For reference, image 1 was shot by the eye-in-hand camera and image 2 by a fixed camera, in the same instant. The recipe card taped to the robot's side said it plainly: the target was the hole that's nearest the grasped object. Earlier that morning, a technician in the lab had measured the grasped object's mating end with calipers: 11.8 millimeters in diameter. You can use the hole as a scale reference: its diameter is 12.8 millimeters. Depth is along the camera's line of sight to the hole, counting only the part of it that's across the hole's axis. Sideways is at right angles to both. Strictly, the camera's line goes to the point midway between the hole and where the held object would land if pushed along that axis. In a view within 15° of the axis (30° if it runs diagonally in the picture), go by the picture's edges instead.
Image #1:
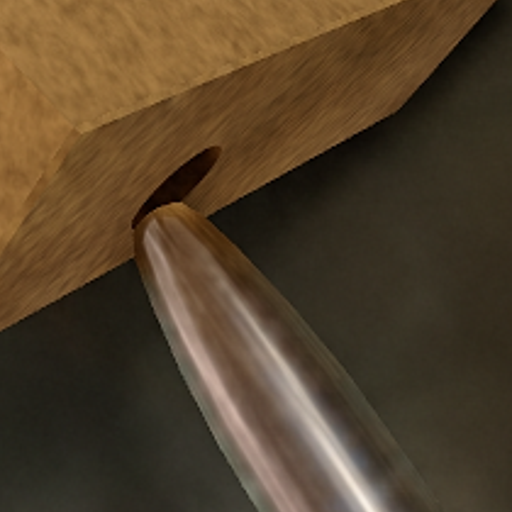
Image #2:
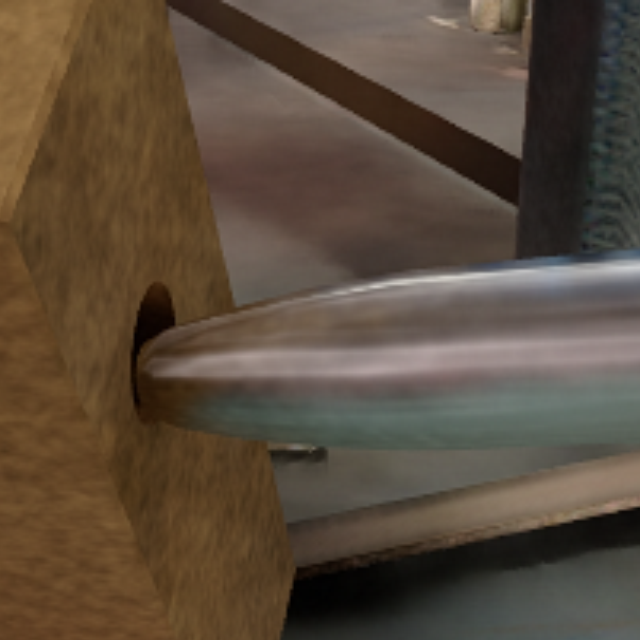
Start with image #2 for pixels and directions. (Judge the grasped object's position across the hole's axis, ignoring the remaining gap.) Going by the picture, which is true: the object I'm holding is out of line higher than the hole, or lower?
lower

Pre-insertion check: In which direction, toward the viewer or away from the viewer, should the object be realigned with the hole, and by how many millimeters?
Away from the viewer, 3.3 mm

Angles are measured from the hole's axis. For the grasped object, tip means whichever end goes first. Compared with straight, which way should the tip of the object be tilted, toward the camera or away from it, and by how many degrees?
Toward the camera, 12°

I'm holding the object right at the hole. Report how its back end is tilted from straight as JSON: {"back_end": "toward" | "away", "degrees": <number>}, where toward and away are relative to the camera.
{"back_end": "toward", "degrees": 12}

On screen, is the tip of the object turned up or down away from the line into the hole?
down
